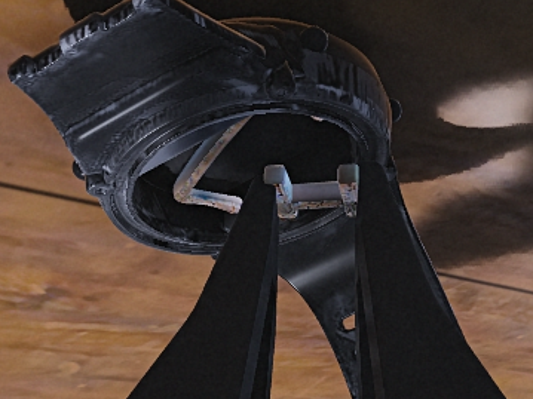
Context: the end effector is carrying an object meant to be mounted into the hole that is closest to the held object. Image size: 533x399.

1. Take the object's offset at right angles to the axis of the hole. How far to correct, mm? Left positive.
10.2 mm
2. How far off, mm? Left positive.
-10.2 mm
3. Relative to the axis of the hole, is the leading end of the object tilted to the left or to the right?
right
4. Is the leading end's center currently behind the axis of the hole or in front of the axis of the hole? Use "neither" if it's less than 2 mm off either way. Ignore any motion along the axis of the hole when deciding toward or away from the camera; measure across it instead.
neither
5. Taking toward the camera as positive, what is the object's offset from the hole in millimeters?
0.9 mm
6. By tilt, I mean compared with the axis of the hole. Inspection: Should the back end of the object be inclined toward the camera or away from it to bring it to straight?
The back end should be inclined 4° toward the camera.
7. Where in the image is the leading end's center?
[317, 181]
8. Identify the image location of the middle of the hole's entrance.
[249, 183]
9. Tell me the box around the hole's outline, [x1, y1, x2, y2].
[133, 113, 361, 242]
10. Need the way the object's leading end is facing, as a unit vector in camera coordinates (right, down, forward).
[0.01, -0.87, 0.49]
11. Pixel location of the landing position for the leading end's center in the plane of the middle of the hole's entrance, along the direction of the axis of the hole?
[312, 164]
